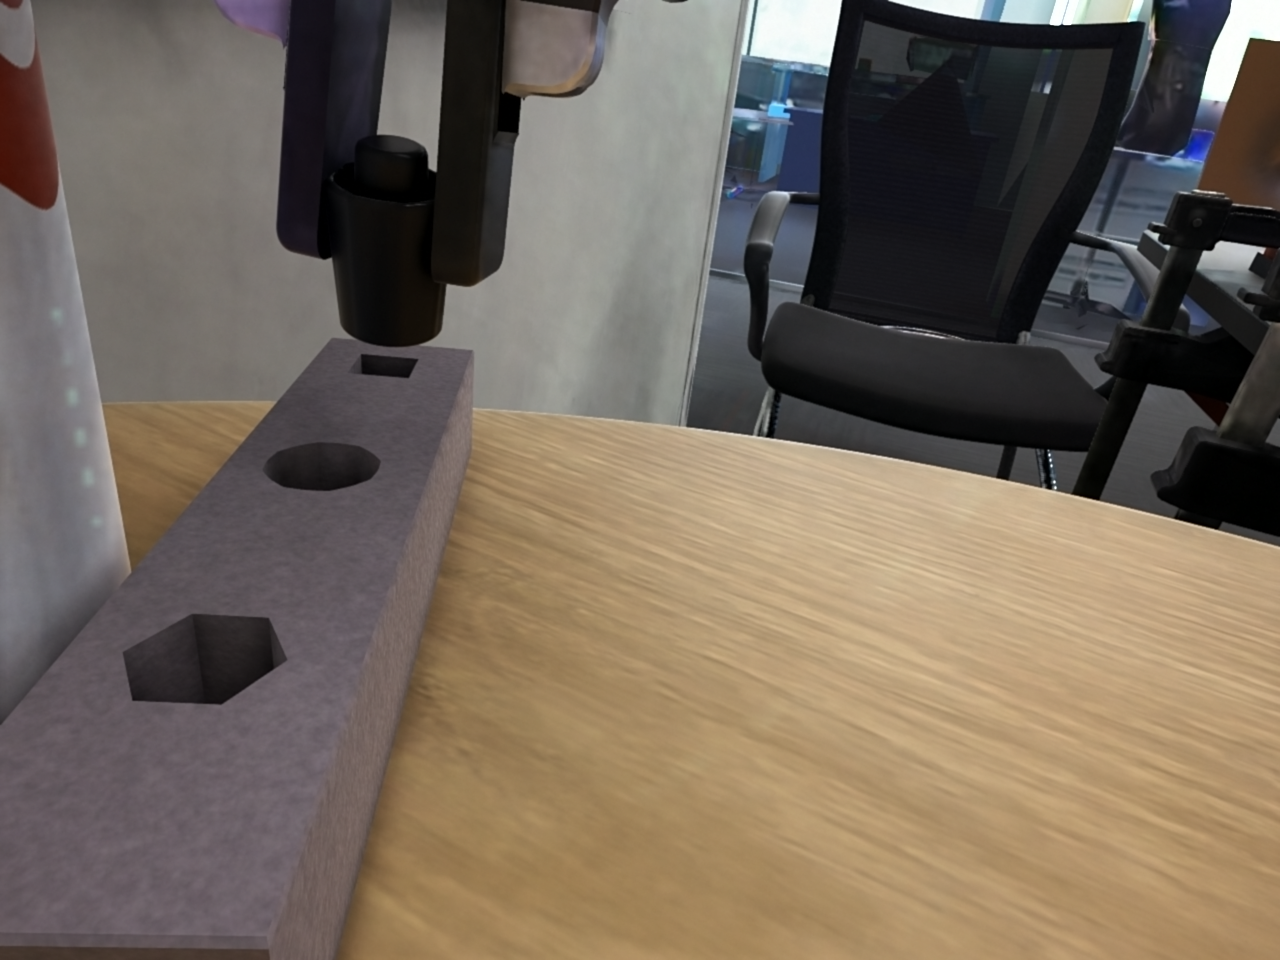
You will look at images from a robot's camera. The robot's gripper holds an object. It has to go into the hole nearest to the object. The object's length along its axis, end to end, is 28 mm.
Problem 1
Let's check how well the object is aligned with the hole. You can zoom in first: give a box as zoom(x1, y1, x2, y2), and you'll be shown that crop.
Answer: zoom(110, 0, 730, 620)
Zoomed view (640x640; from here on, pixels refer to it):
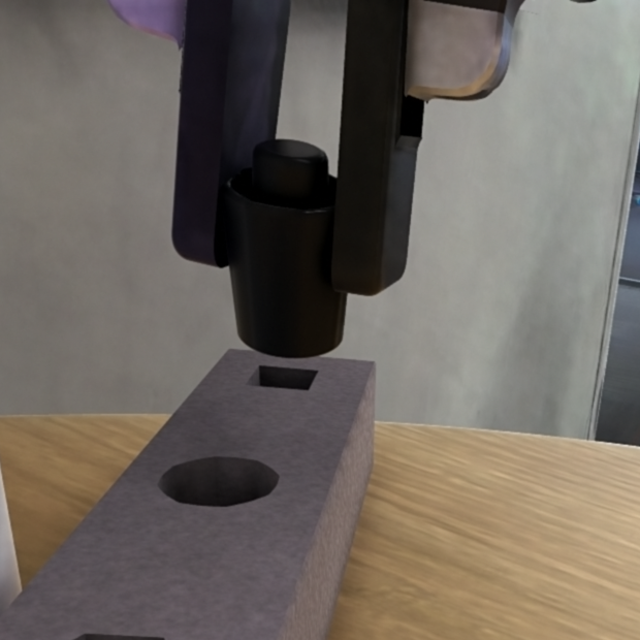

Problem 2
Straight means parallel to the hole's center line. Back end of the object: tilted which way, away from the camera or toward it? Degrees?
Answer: Toward the camera, 10°

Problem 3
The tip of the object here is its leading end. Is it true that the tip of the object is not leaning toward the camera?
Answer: Yes

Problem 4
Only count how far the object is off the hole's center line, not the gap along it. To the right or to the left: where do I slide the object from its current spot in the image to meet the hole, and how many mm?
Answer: To the left, 11.4 mm

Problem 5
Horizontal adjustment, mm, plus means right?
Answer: -11.4 mm
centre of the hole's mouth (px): [219, 480]
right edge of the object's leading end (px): [343, 336]
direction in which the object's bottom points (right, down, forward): [-0.17, 0.79, 0.59]
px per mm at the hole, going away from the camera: 2.7
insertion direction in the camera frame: [-0.11, 0.89, 0.44]
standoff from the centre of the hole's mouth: 24.7 mm
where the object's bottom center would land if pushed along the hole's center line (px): [293, 478]
